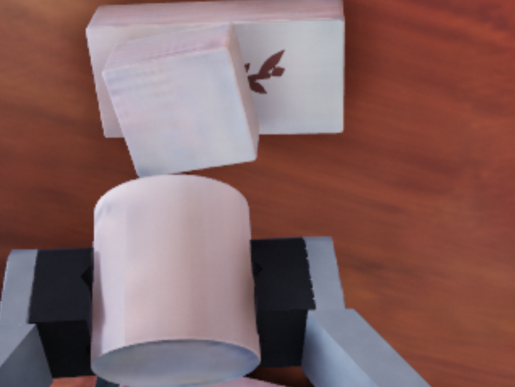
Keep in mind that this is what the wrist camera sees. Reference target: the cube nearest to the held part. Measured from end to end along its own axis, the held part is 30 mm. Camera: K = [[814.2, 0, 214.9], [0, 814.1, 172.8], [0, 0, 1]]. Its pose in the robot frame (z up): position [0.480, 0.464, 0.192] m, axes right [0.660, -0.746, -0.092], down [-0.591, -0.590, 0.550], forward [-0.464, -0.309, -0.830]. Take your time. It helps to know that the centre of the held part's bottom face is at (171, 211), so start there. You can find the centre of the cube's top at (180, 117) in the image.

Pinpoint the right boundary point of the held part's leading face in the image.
(246, 213)

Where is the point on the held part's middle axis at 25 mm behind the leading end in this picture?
(175, 339)

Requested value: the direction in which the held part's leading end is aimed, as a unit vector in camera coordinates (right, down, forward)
[-0.05, -0.87, 0.50]

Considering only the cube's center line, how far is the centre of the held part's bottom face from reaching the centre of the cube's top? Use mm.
38.2 mm

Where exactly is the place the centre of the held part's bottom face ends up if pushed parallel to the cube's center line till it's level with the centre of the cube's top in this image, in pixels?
(194, 112)

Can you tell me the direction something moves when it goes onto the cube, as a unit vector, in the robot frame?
[0.00, 0.00, -1.00]

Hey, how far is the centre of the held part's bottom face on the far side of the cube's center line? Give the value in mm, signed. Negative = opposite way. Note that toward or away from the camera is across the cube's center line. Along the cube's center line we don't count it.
-2.1

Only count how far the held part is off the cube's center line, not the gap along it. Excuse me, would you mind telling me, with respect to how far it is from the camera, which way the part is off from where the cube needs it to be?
Too near the camera

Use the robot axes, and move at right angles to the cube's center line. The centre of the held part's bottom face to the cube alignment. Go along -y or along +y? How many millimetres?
+y, 1.5 mm

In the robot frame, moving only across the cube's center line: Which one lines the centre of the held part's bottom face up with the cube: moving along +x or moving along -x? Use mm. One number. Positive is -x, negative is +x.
3.2

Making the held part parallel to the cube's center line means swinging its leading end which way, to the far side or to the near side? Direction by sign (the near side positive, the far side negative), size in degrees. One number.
-24.7

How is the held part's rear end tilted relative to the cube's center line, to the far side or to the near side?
far side

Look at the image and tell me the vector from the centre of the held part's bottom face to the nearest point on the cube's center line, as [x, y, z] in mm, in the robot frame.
[-3.2, 1.5, 0.0]

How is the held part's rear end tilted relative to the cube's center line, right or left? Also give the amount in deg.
right, 13.3°

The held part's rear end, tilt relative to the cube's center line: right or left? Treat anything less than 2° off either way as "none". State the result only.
right
